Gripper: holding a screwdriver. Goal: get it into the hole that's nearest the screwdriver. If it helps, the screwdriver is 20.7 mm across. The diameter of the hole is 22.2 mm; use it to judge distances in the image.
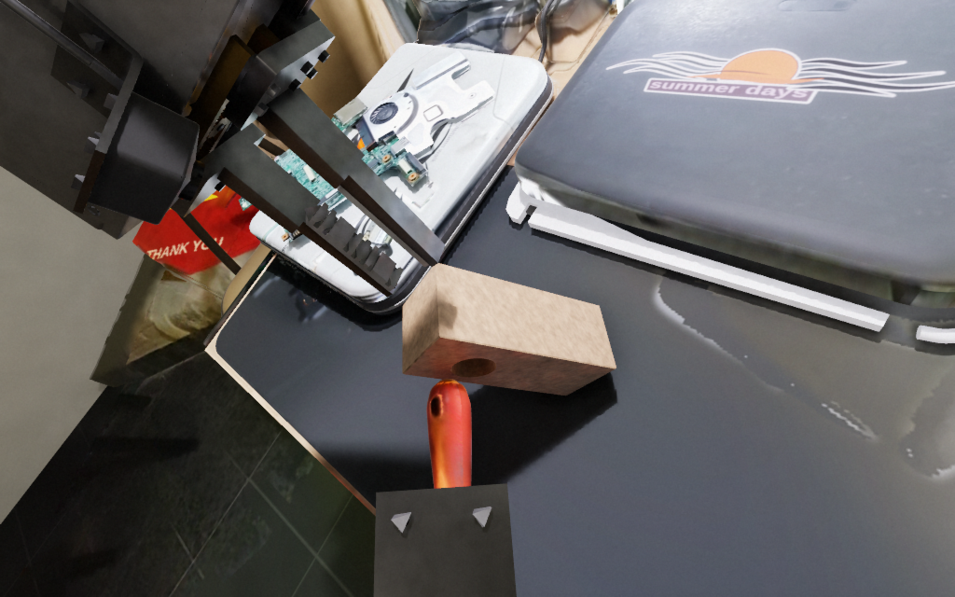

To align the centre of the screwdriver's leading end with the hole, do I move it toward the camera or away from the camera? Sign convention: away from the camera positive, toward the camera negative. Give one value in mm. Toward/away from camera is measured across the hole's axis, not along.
-1
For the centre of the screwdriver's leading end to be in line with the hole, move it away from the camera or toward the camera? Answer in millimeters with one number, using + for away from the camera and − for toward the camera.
-1
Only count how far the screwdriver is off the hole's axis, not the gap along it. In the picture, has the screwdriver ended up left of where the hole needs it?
Yes
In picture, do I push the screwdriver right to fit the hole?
Yes
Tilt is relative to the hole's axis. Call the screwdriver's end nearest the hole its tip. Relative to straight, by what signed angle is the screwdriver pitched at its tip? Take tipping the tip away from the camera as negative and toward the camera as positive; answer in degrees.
+6°
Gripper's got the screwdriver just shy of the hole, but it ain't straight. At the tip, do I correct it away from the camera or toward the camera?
Away
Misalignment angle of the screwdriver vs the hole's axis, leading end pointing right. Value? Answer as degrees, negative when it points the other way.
0
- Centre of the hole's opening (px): (473, 368)
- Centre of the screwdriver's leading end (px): (447, 381)
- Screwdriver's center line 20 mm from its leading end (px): (449, 423)
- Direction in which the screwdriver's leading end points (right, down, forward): [-0.08, -0.89, 0.44]
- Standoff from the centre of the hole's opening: 5 mm
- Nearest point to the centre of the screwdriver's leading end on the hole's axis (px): (474, 377)
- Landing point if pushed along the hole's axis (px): (446, 371)
